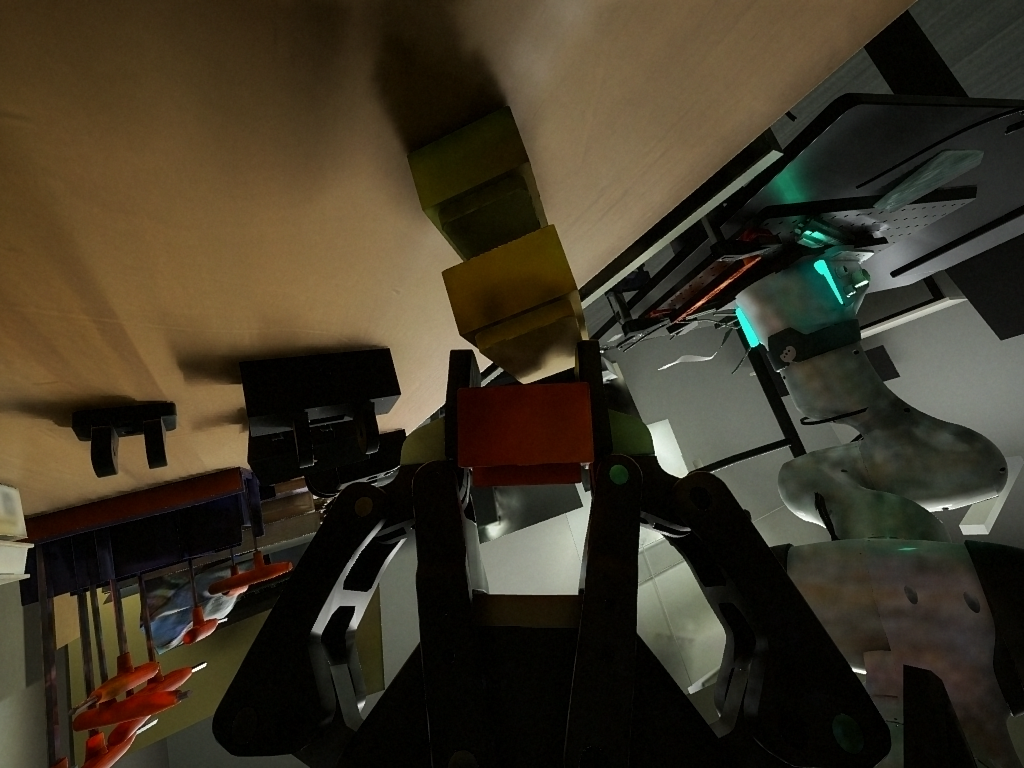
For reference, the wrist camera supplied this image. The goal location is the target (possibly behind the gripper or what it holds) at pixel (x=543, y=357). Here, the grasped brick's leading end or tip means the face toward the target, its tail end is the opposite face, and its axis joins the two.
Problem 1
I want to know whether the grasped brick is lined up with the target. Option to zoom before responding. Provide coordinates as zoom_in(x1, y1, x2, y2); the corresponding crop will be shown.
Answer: zoom_in(310, 260, 630, 580)
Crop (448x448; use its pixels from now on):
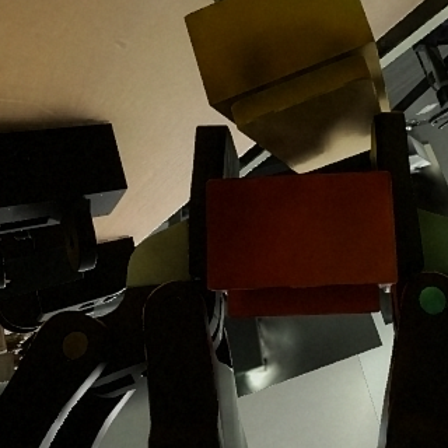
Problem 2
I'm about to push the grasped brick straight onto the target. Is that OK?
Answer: Not yet. Swing the grasped brick's tail end 15° right, pivoting on its leading end. Roll it 11° counterclockwise, as seen from its tail end. Shift the grasped brick 1.01 cm right and 0.10 cm to the near side. Then slide it straight on.
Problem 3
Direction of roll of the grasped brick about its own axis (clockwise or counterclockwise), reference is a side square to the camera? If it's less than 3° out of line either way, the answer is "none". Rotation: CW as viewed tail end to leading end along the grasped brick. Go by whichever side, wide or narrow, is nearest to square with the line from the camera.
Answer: none
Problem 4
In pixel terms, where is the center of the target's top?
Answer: (327, 136)
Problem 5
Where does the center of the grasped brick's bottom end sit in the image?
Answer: (303, 205)
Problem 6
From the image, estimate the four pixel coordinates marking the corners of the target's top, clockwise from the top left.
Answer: (231, 128), (372, 73), (391, 142), (298, 175)
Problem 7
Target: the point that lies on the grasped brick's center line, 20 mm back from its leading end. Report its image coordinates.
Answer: (306, 295)
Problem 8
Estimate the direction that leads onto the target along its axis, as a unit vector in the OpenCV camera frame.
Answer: [-0.30, -0.93, 0.22]
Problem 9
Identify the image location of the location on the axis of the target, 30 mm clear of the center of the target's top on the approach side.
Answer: (370, 263)
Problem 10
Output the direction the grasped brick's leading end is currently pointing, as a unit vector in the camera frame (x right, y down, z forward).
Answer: [-0.03, -0.97, 0.22]
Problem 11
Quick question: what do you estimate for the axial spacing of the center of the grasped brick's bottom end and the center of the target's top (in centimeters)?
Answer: 1.32 cm
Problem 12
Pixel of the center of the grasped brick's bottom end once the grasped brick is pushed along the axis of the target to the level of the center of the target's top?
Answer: (285, 151)
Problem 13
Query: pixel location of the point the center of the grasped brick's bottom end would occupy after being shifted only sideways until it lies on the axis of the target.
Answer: (345, 190)
